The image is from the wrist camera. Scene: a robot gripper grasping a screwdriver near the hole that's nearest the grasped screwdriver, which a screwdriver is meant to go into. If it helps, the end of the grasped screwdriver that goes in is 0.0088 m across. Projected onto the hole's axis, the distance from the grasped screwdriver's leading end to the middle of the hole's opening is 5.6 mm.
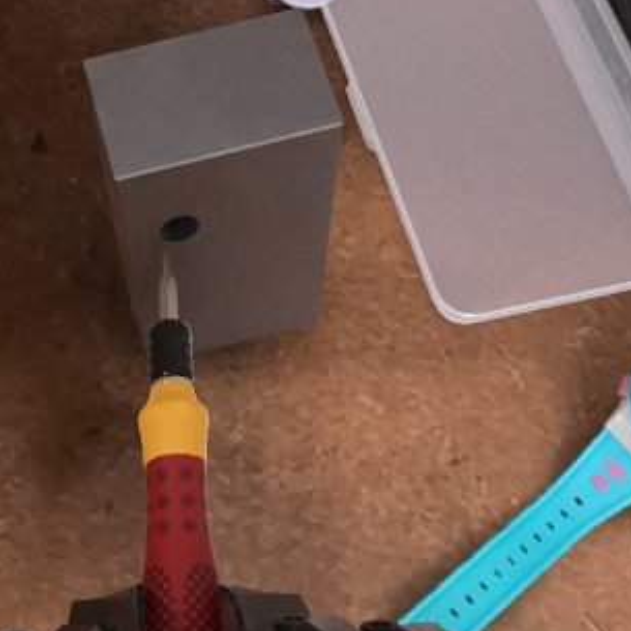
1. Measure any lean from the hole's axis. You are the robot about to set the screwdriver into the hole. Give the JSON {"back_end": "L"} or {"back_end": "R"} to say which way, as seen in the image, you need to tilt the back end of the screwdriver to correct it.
{"back_end": "R"}
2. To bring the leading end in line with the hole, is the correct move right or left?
right
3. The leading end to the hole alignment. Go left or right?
right
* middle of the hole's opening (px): (179, 229)
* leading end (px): (166, 252)
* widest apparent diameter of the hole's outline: 42 px
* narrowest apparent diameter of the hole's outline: 24 px
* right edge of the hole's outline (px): (199, 222)
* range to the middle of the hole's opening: 27.4 cm
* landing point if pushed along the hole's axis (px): (160, 232)
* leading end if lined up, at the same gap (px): (185, 248)
